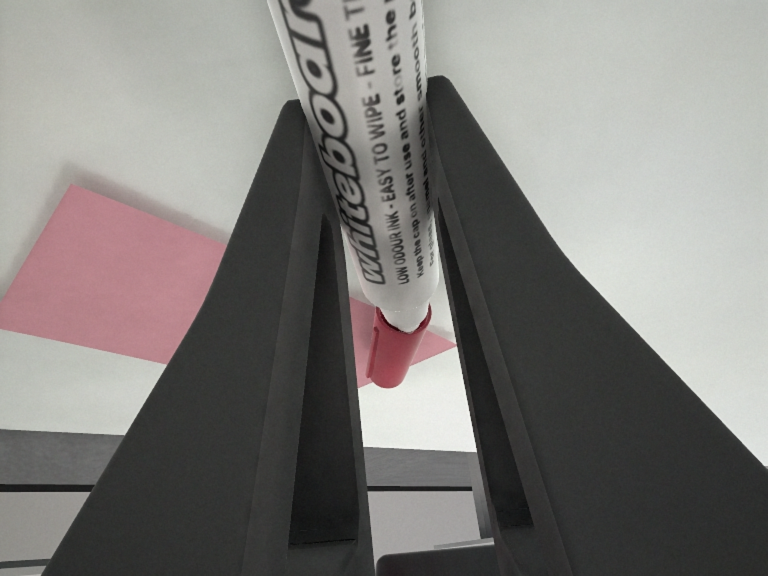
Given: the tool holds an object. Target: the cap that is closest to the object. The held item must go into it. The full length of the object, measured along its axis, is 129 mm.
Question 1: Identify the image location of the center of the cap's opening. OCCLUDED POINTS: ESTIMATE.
(404, 309)
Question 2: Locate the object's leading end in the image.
(410, 332)
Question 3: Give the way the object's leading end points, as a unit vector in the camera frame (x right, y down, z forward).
[0.13, 0.53, 0.83]
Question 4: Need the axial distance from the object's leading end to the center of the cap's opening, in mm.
4.5 mm
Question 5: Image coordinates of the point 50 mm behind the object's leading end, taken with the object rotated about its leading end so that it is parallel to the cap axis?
(456, 193)
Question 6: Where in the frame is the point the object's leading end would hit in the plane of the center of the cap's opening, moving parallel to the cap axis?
(407, 340)
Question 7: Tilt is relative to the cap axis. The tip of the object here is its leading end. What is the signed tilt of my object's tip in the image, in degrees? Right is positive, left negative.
13°
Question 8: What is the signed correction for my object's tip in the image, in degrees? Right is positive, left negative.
-13°
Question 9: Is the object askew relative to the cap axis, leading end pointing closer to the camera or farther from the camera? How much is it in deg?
farther, 4°
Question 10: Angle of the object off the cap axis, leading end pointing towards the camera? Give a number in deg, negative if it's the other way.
-4
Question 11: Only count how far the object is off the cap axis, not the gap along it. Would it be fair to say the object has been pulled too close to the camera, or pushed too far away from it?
pulled
